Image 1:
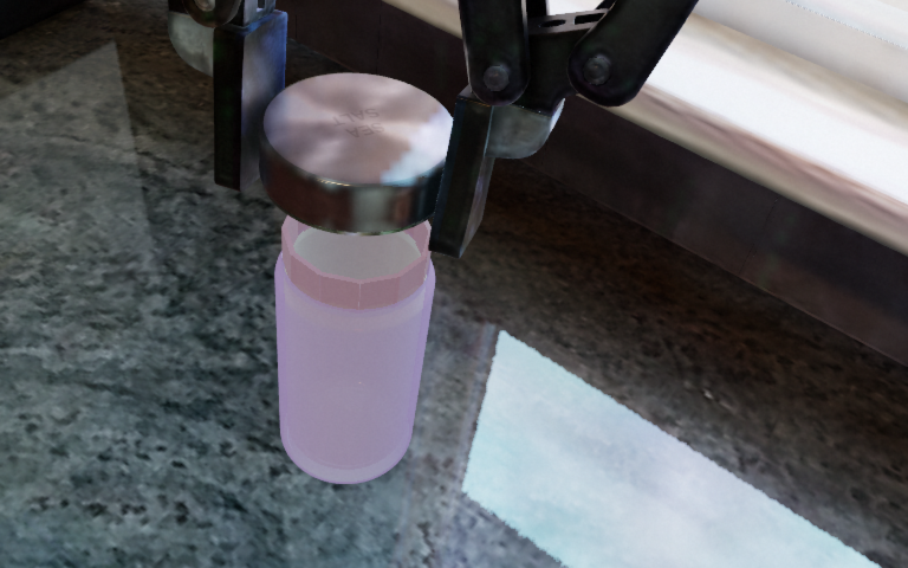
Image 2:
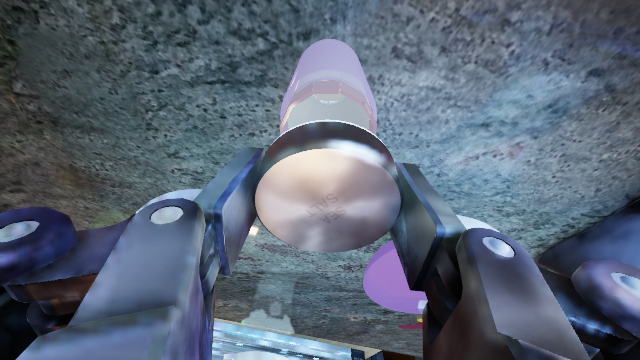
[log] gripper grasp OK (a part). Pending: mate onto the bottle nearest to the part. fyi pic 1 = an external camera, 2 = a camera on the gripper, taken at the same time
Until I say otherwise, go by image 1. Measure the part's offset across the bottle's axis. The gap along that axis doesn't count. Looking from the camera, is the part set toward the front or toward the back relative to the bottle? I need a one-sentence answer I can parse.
It is set toward the front.
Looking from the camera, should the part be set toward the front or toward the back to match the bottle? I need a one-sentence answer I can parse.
It should be set toward the back.
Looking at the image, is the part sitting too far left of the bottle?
Yes
